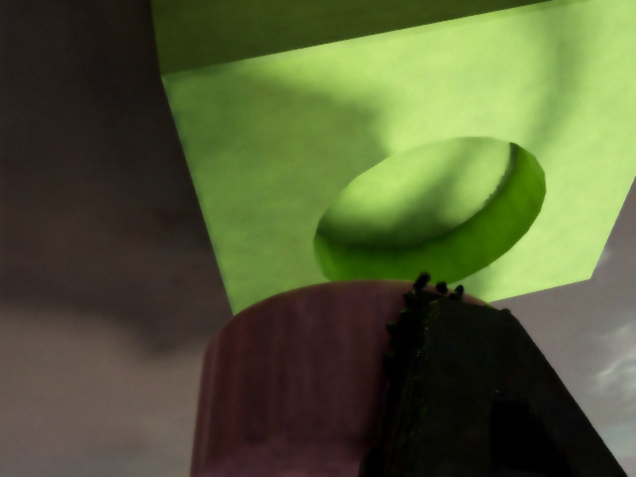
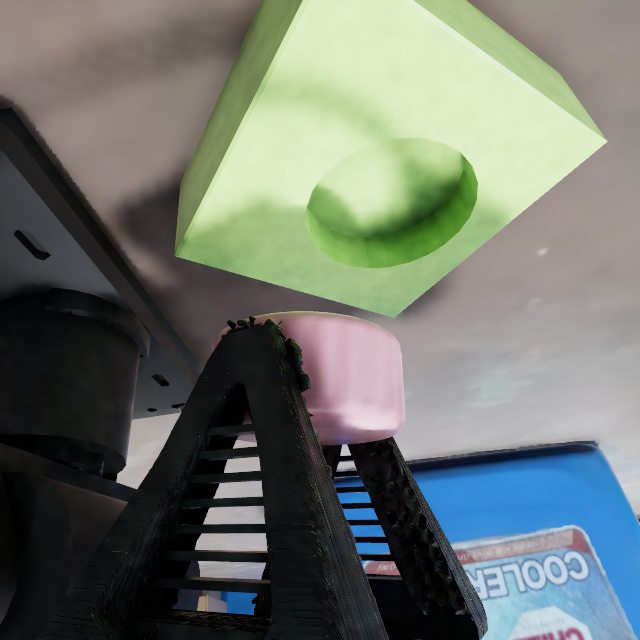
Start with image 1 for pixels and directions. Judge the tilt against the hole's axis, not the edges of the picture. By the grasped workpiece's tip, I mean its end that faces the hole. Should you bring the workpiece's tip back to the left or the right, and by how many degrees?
The left, 12°
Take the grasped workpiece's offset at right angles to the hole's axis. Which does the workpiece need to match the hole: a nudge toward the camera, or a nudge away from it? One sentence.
It needs a nudge away from the camera.
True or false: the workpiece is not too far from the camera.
True
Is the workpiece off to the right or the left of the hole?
It's off to the left.
